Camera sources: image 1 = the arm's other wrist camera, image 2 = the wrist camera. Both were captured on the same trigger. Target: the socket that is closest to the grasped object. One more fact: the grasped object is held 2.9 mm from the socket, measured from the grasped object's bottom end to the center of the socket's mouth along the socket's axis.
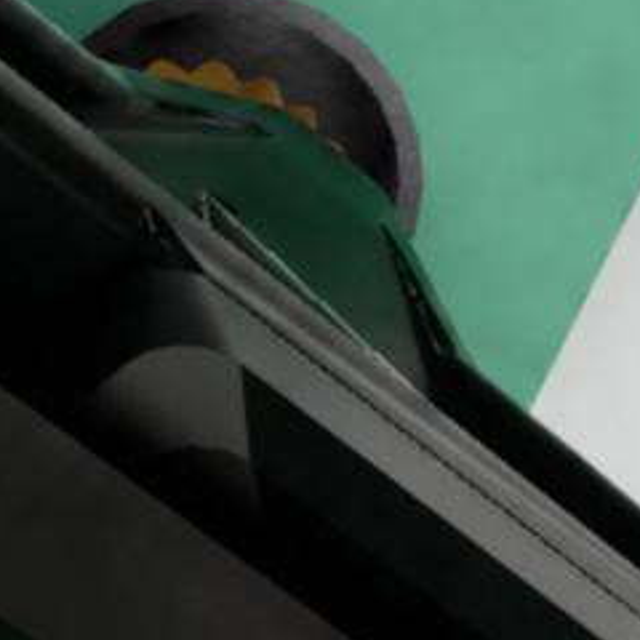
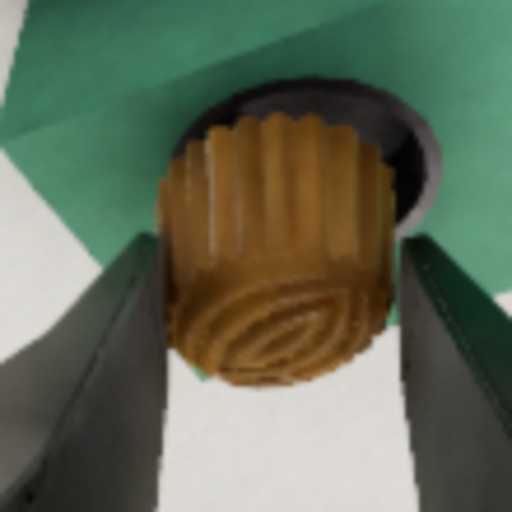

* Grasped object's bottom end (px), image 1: (190, 221)
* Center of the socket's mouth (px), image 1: (224, 179)
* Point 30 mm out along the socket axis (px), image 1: (201, 374)
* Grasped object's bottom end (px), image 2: (274, 197)
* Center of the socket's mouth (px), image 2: (304, 181)
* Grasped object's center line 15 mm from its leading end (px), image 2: (276, 293)
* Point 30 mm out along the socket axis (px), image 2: (306, 379)
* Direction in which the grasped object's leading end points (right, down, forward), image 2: [-0.04, -0.64, 0.77]
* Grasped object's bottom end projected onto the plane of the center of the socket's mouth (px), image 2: (274, 180)
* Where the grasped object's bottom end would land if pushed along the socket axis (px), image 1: (192, 204)
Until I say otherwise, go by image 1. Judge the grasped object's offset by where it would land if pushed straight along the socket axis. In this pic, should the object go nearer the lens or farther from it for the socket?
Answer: Nearer
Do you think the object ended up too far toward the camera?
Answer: No
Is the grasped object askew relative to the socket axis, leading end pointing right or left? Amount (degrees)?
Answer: 1 degree left
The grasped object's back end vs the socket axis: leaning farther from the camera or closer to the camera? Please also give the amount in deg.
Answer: 1 degree closer
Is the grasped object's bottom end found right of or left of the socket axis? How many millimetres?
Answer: 2.4 mm left
